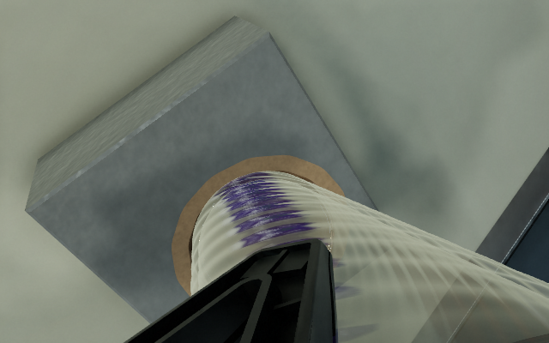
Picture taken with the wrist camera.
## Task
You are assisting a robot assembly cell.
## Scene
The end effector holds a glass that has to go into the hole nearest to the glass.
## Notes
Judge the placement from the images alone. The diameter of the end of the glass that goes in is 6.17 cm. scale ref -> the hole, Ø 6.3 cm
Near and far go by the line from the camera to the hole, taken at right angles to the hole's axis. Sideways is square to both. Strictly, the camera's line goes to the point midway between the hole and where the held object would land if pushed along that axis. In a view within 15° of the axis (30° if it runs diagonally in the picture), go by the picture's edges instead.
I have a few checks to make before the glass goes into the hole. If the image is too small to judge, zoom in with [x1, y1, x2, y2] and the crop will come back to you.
[80, 63, 360, 343]
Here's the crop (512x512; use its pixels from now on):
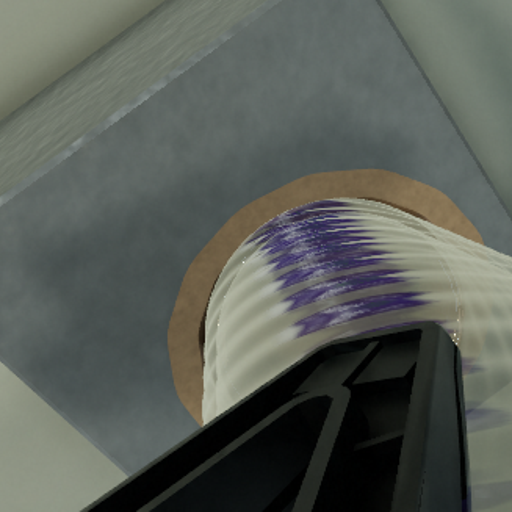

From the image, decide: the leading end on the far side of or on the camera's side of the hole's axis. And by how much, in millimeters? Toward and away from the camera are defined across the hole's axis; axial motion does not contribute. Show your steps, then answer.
Leading end at (337, 325), hole at (339, 327)
Gap along the axis ≈ 5.6 mm
Pushed straight in, it lands at (330, 313)
Its miss has a component of 16.7 px towards the camera
Scale that way ≈ 3.71 px/mm
Offset = 16.7 / 3.71 = 4.5 mm
Answer: camera's side, 4.5 mm

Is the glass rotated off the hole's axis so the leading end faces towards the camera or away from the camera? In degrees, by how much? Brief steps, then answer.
Leading end at (337, 325)
10 mm back along its center line: (348, 341)
If it were straight, that would be at (351, 349)
The difference has a component of 8.0 px towards the camera
At about 3.92 px/mm, that's 8.0 / 3.92 = 2.0 mm
Its tail end leans asin(2.0 / 10) = 12° that way, so its leading end points away from the camera
Answer: away, 12°

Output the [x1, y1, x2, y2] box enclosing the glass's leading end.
[204, 196, 462, 447]

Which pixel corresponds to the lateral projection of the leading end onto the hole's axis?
(346, 340)
